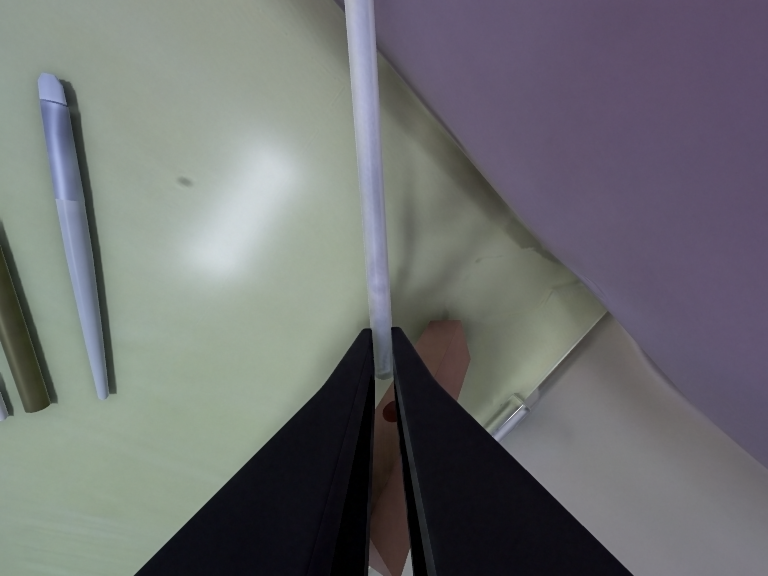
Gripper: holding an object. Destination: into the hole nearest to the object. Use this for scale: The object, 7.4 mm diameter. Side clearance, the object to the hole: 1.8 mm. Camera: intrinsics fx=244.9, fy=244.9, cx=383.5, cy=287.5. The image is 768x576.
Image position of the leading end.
(384,376)
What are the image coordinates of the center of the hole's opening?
(395,410)
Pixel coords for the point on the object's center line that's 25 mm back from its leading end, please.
(380,311)
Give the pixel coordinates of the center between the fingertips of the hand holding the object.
(382,340)
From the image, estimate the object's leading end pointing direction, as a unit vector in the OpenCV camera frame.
[0.06, 0.97, 0.25]
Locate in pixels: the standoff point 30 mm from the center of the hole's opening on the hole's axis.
(370,350)
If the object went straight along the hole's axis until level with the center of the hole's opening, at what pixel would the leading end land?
(400,416)
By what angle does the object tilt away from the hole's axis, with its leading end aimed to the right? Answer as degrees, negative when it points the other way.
-16
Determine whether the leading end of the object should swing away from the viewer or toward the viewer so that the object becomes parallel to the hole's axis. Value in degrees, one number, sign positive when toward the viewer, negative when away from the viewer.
-1
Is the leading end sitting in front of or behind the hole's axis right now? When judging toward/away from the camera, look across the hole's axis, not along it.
In front
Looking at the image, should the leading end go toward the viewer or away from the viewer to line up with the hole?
Away
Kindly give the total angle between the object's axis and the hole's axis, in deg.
16°
